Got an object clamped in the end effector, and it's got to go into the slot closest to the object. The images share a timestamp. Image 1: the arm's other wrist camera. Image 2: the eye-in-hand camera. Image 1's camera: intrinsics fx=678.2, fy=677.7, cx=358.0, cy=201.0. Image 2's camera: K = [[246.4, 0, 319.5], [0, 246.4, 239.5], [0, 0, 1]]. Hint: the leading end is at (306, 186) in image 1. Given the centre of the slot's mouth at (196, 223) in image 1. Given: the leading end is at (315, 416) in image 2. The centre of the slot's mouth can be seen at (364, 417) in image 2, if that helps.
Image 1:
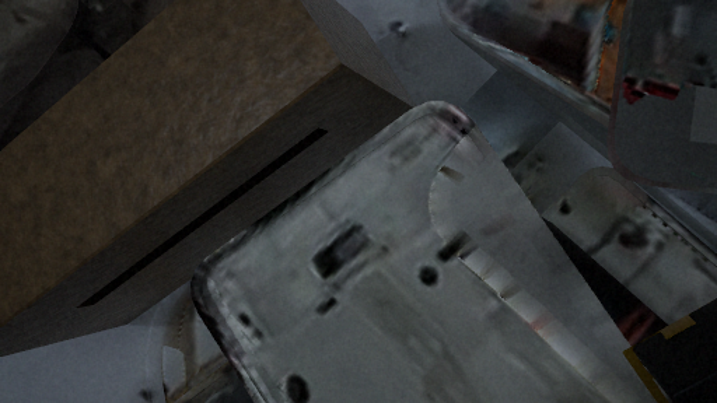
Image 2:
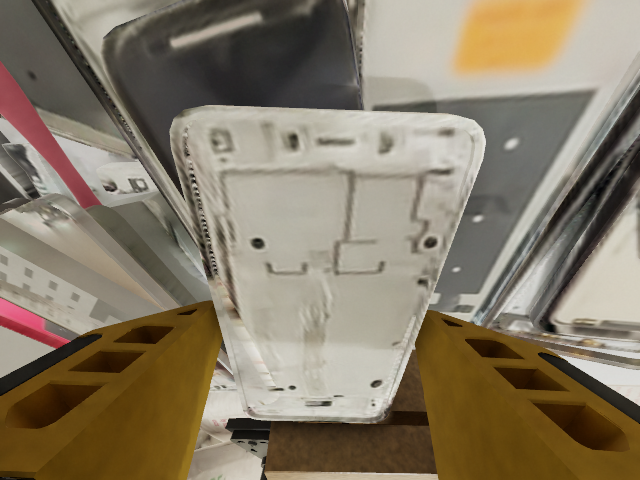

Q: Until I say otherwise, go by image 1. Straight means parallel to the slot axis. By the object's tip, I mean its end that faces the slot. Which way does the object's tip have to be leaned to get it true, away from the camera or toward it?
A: Away
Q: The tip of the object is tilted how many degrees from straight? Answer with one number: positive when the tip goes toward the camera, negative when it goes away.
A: +5°
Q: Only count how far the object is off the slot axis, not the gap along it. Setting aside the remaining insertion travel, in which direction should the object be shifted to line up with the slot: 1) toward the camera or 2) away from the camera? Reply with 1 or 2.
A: 2
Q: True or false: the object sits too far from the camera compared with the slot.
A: False
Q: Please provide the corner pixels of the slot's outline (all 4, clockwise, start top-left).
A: (74, 308), (318, 127), (329, 131), (93, 304)
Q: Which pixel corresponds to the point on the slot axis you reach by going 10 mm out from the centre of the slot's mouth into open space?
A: (218, 260)
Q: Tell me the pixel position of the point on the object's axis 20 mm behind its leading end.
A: (359, 266)
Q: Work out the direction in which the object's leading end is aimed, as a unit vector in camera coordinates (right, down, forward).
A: [-0.55, -0.83, 0.09]
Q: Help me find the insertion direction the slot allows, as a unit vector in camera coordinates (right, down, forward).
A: [-0.52, -0.83, 0.18]
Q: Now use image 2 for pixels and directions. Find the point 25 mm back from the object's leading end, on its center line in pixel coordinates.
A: (316, 391)
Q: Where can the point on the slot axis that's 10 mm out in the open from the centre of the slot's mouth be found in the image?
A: (367, 410)
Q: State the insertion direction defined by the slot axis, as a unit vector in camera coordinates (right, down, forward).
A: [-0.04, 0.80, 0.60]
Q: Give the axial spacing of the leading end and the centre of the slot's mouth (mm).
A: 9
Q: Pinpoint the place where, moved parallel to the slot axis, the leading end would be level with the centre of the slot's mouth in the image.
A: (315, 422)
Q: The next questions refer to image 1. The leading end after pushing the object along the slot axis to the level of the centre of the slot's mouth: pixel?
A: (286, 152)
